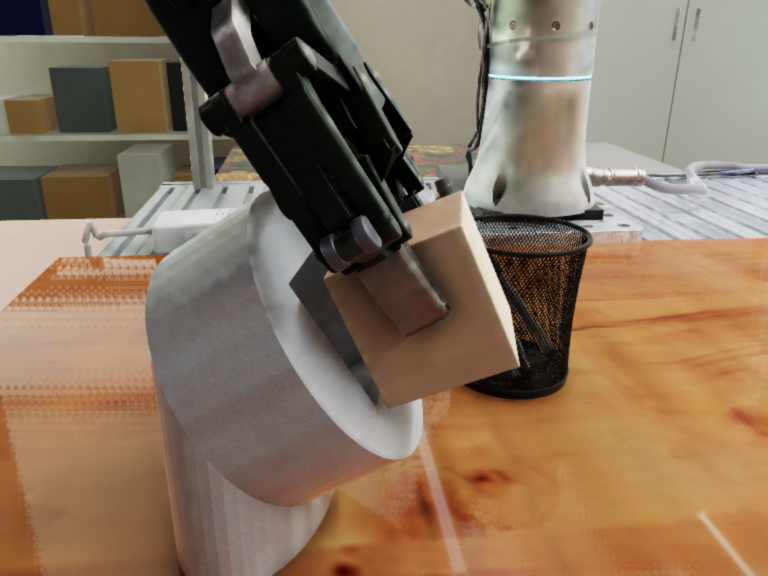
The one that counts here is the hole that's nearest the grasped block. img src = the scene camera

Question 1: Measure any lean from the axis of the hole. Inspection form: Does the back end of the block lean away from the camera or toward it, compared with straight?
The back end leans 3° away from the camera.

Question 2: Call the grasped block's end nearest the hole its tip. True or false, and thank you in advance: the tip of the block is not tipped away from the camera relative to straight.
True

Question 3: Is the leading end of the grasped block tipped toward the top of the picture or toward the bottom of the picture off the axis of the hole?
up

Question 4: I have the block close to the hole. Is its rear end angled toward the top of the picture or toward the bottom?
Bottom

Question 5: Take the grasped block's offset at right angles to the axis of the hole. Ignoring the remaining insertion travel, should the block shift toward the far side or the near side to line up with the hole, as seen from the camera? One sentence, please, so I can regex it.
It should shift toward the far side.

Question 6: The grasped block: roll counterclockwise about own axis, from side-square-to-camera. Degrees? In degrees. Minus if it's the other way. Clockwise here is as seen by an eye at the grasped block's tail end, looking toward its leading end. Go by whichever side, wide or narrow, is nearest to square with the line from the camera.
20
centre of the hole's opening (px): (346, 317)
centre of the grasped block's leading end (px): (365, 317)
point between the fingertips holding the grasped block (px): (441, 305)
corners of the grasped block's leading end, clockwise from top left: (346, 235), (399, 347), (387, 410), (322, 279)
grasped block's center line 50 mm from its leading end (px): (470, 279)
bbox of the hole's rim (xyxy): [288, 239, 392, 407]
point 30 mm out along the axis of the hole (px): (401, 287)
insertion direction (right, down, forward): [-0.83, 0.46, 0.30]
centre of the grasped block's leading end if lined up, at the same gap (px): (363, 308)
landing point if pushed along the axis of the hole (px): (348, 327)
